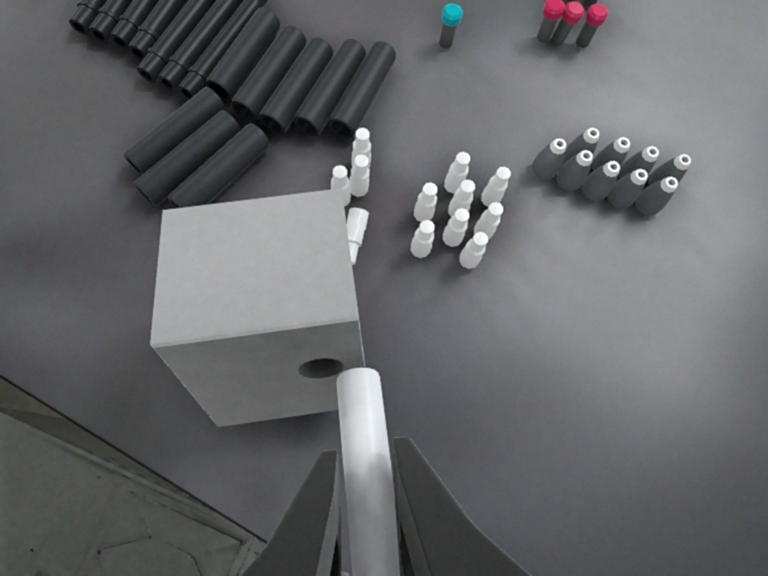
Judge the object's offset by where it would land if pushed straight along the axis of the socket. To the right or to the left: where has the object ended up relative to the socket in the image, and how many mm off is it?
To the right, 7.8 mm
